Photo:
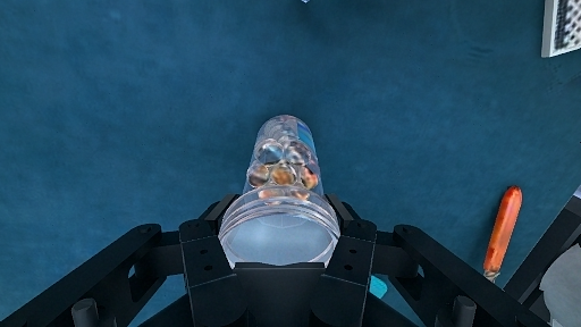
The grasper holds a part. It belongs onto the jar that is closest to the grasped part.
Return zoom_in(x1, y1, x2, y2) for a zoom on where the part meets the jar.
zoom_in(170, 107, 390, 327)
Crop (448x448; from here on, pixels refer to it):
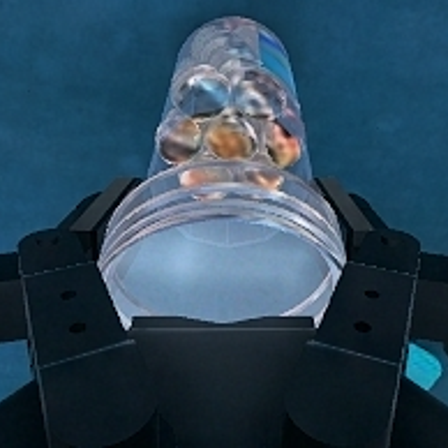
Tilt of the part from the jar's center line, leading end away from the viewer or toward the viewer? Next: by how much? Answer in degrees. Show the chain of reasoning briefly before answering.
If it were straight, the part would be seen about 37° from end-on
It's seen about 45° from end-on
Its rear end leans 45 - 37 = 8° away from the viewer, so its leading end points toward the viewer
=> Toward, 8°
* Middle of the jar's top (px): (230, 179)
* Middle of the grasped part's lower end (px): (224, 253)
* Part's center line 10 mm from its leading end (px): (224, 287)
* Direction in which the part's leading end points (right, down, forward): [-0.04, -0.51, 0.86]
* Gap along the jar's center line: 34.2 mm
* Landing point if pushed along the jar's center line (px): (223, 181)
